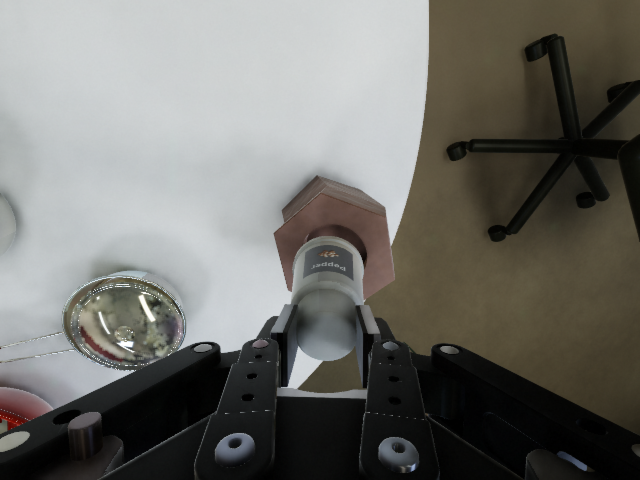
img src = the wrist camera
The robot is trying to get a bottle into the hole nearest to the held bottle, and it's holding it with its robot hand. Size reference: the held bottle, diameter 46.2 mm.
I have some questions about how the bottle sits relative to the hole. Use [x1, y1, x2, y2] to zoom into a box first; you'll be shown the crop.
[240, 190, 420, 370]
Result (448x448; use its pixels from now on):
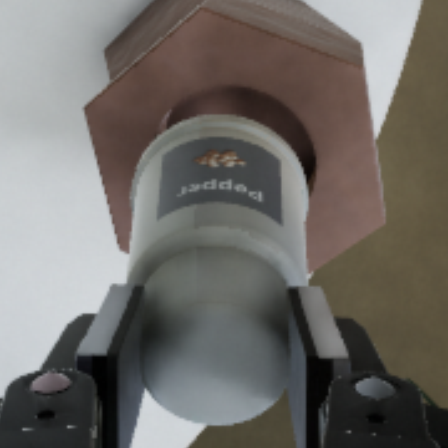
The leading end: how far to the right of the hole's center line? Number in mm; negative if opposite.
-0.6
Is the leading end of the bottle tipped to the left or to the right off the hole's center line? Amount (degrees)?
Left, 8°
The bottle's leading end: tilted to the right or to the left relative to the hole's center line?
Left
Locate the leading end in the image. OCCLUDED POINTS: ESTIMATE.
(219,194)
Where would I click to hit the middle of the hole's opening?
(232,165)
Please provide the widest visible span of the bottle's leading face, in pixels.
174 px
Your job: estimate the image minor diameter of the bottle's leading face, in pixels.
155 px
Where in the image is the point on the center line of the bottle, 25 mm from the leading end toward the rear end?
(217,241)
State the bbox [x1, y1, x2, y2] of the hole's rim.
[151, 85, 316, 239]
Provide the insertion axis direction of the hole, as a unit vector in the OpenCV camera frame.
[0.18, -0.32, 0.93]
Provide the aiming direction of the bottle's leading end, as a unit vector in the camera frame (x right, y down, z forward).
[0.04, -0.37, 0.93]
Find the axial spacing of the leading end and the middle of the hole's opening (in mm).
21.9 mm
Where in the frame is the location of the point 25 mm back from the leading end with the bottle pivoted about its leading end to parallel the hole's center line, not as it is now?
(203,237)
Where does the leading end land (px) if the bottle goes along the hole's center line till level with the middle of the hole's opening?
(230,164)
